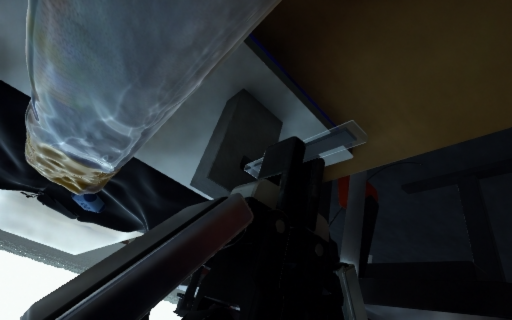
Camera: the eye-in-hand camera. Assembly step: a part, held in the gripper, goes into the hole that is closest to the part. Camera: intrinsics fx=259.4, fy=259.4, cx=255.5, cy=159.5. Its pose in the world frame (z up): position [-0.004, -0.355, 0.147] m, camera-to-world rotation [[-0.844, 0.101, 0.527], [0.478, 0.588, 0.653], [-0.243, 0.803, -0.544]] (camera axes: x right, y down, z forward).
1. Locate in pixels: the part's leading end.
[251, 172]

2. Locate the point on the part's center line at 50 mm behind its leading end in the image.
[321, 145]

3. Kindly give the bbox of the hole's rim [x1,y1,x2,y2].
[239, 154, 264, 182]

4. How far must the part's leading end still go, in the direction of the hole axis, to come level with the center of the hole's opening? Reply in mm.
0.8 mm

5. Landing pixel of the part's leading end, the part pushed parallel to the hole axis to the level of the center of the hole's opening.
[250, 172]

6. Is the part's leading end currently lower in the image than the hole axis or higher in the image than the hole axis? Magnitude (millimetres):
lower, 1.9 mm

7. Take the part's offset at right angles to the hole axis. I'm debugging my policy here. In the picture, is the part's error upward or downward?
Downward

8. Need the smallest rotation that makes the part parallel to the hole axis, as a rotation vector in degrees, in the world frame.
[0, -1, 0]

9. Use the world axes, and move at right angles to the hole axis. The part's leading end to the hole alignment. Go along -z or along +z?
-z

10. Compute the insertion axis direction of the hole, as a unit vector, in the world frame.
[0.95, 0.31, 0.00]

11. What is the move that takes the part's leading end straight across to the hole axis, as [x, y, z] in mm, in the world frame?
[-0.1, 0.2, -3.1]

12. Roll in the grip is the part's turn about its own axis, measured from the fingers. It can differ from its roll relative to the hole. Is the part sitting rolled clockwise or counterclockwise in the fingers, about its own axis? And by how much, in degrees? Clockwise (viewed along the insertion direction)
0°
